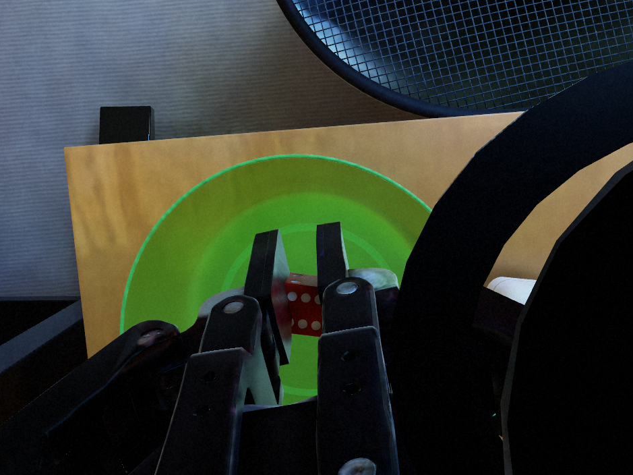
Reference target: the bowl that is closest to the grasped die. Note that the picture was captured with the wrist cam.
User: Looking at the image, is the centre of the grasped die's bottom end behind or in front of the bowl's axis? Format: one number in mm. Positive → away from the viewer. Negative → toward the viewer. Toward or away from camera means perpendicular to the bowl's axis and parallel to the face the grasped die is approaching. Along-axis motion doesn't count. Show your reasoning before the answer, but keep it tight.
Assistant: Leading end at (307, 297), bowl at (302, 340)
Gap along the axis ≈ 11.1 mm
Pushed straight in, it lands at (309, 289)
Its miss has a component of 51.2 px toward the viewer
Scale that way ≈ 3.04 px/mm
Offset = 51.2 / 3.04 = 16.8 mm
Answer: -16.8
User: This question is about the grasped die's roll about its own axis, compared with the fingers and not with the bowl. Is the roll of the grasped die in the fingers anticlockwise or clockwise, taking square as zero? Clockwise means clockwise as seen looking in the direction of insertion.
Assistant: Clockwise
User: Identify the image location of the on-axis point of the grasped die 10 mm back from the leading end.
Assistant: (305, 306)
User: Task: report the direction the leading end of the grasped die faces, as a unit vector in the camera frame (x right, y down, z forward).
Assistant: [0.02, -0.14, 0.99]
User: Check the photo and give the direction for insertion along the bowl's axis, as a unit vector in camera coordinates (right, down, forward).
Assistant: [0.02, -0.10, 0.99]
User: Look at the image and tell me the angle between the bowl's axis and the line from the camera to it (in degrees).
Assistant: 17°
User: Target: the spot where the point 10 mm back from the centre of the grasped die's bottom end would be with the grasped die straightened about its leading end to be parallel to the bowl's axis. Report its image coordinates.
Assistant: (305, 305)
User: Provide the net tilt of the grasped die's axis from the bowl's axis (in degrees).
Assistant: 2°
